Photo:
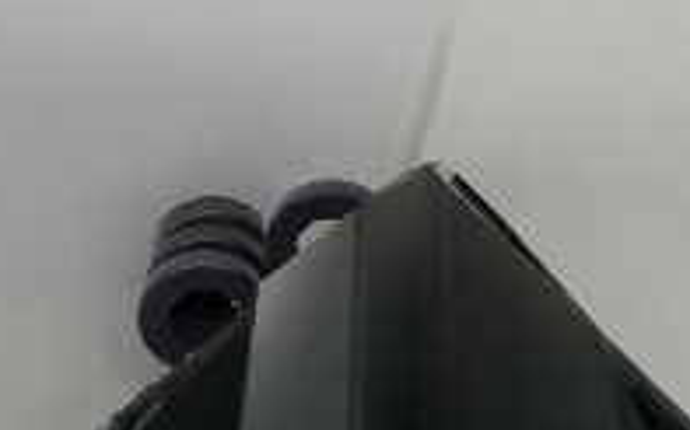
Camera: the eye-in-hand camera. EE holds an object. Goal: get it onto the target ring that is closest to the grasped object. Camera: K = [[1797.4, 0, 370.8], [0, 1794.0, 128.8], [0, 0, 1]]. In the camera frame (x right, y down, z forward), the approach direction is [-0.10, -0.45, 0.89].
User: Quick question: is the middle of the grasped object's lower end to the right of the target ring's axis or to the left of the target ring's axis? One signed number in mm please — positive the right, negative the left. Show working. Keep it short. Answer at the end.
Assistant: Leading end at [332, 238], target ring at [204, 320]
Gap along the axis ≈ 2.1 mm
Pushed straight on, it lands at [329, 223]
Its miss has a component of 133.8 px to the right
Scale that way ≈ 14.25 px/mm
Offset = 133.8 / 14.25 = 9.4 mm
Answer: +9.4
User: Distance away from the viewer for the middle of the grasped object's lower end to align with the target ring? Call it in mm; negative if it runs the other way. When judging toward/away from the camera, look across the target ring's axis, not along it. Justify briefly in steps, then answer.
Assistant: Leading end at [332, 238], target ring at [204, 320]
Gap along the axis ≈ 2.1 mm
Pushed straight on, it lands at [329, 223]
Its miss has a component of 85.9 px toward the viewer
Scale that way ≈ 12.17 px/mm
Offset = 85.9 / 12.17 = 7.1 mm
Answer: +7.1
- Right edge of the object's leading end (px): [401, 235]
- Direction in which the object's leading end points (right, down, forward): [0.00, -0.43, 0.90]
